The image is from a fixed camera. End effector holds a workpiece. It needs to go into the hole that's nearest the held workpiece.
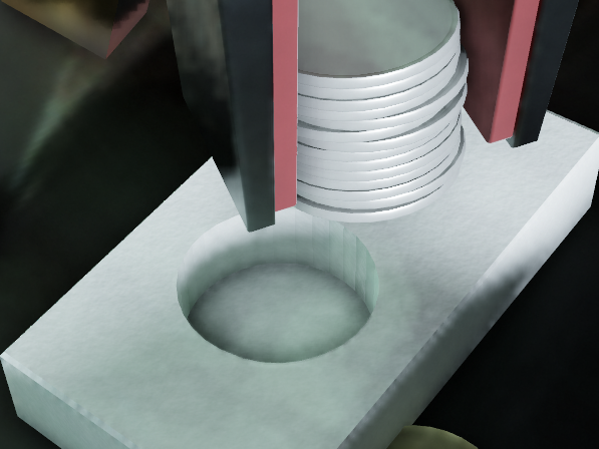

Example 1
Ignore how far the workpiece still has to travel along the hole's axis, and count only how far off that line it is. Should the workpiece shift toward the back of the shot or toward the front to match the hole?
Toward the front
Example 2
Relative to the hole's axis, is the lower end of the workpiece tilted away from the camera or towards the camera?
Towards
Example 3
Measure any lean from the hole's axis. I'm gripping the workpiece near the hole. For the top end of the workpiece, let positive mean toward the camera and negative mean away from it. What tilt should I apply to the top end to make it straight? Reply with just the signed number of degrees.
9
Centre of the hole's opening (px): (276, 281)
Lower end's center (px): (363, 159)
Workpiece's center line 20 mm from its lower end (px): (355, 28)
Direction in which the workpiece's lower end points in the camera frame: [0.15, 0.79, 0.59]
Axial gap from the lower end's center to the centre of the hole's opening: 20 mm
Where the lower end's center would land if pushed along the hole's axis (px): (361, 260)
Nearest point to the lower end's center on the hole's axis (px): (272, 182)
